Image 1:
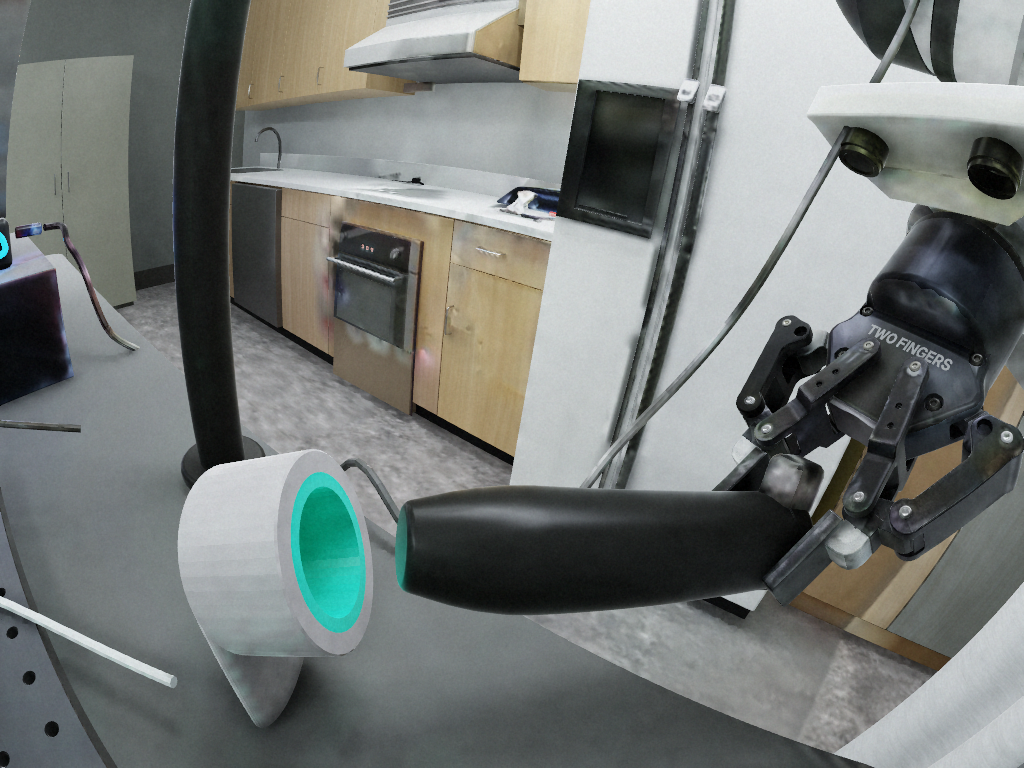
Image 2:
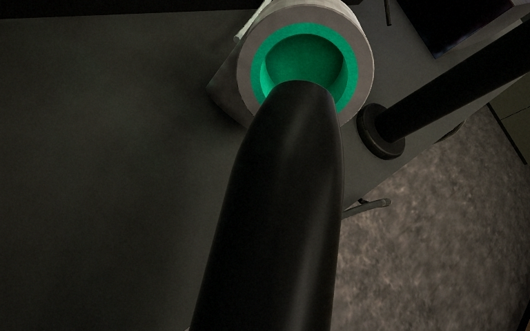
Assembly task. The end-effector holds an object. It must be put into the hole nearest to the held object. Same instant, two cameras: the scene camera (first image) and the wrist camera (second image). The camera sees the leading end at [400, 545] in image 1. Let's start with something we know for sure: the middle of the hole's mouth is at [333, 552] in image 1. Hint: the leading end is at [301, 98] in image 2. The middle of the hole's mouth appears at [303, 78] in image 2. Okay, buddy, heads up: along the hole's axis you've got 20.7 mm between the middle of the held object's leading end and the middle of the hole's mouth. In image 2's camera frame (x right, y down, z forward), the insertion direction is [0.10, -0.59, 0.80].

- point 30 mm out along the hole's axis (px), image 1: [433, 540]
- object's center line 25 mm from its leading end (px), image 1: [488, 549]
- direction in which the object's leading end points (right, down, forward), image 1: [-0.93, -0.13, -0.33]
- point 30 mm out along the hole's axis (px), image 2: [302, 110]
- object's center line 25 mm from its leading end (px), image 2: [291, 155]
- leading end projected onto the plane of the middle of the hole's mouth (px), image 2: [302, 78]
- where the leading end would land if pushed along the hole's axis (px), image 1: [332, 553]
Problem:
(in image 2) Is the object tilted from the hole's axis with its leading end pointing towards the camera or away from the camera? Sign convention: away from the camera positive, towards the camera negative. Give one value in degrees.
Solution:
-28
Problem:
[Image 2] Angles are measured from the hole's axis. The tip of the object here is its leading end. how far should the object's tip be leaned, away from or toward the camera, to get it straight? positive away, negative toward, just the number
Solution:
+28°
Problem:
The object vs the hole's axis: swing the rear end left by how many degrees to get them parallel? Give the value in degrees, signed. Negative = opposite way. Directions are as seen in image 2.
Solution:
-7
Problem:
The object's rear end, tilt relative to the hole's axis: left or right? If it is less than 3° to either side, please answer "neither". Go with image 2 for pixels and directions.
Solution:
left
